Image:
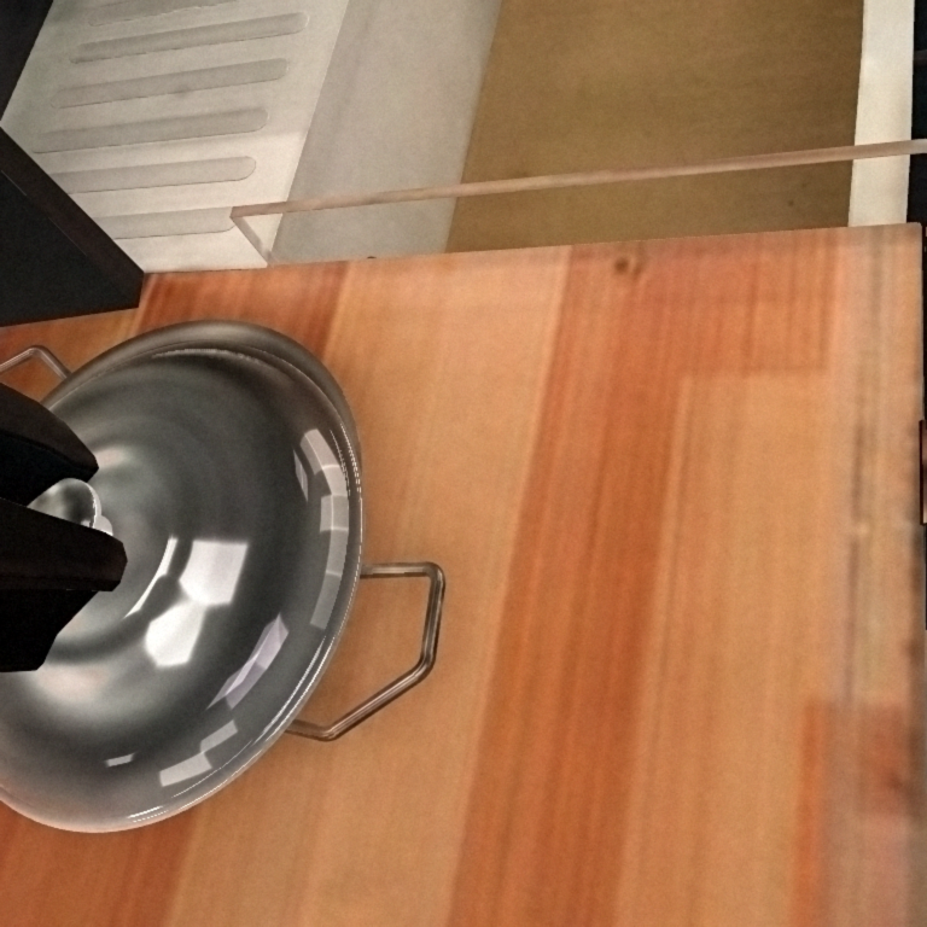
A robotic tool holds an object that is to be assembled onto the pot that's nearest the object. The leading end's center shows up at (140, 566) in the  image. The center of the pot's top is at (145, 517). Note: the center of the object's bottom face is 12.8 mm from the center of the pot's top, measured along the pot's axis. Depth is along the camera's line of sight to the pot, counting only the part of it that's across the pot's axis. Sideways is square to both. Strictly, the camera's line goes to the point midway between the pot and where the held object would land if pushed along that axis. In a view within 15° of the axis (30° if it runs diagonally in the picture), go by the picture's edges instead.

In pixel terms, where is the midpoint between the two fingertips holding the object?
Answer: (79, 539)
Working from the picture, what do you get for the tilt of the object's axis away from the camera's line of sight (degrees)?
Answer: 43
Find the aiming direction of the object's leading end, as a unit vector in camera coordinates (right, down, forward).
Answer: [0.37, 0.39, 0.84]
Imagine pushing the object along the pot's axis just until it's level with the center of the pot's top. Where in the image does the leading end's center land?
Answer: (179, 588)
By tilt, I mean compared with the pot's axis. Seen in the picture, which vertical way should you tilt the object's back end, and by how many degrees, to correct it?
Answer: Up, 3°
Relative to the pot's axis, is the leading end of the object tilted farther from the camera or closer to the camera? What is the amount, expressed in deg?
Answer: 1° closer
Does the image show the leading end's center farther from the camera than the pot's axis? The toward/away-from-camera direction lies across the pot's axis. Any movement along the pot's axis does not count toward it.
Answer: No
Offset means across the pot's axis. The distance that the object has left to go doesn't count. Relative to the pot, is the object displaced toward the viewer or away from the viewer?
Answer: Toward the viewer
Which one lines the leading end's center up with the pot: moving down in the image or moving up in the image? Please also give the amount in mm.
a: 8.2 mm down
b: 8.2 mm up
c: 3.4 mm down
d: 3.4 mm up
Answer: b
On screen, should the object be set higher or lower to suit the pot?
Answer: higher
